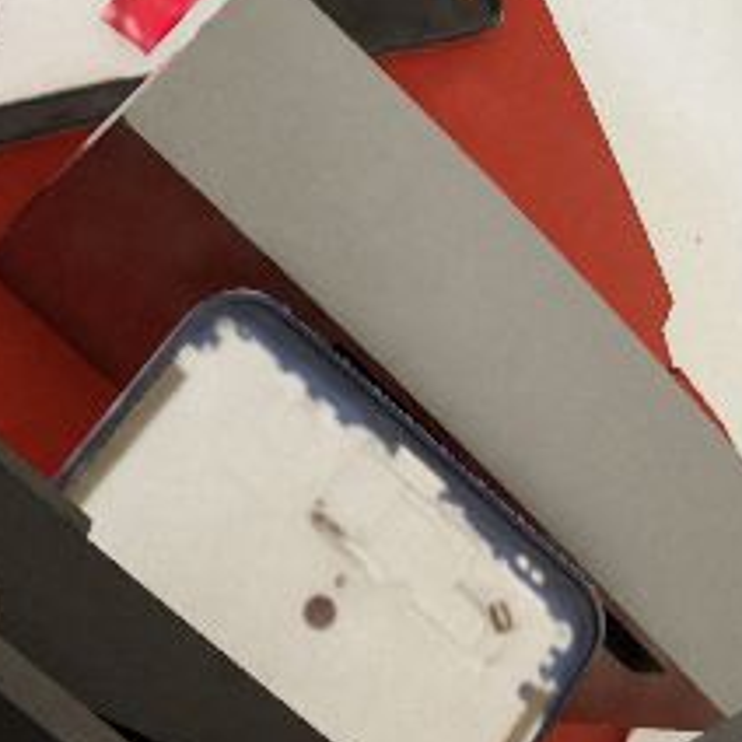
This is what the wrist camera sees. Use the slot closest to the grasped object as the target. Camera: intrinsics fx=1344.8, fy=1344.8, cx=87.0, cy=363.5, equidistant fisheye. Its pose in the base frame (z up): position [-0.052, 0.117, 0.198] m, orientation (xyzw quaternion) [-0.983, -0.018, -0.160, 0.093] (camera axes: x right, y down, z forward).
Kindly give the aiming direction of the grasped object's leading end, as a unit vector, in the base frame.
[0.62, 0.78, 0.07]
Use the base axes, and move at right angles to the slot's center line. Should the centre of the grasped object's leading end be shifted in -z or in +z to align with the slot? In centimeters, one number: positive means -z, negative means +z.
1.02
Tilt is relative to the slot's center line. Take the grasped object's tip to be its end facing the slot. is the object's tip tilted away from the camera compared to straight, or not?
no
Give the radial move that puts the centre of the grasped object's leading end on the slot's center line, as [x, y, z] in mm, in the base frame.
[16.1, -13.1, -10.2]
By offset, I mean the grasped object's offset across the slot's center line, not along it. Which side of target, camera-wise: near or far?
Near.
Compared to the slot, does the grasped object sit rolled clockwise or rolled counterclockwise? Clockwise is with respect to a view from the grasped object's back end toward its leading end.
counterclockwise
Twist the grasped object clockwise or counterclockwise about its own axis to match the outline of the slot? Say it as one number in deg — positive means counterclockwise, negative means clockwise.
-4
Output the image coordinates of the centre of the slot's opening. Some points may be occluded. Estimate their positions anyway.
(500, 522)
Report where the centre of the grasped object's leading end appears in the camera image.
(431, 448)
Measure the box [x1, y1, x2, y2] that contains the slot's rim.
[307, 342, 670, 673]
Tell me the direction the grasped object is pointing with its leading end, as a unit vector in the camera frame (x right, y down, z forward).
[0.61, -0.74, 0.27]
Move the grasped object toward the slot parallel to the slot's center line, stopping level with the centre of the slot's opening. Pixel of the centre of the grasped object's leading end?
(447, 423)
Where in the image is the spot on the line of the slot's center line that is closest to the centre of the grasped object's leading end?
(485, 546)
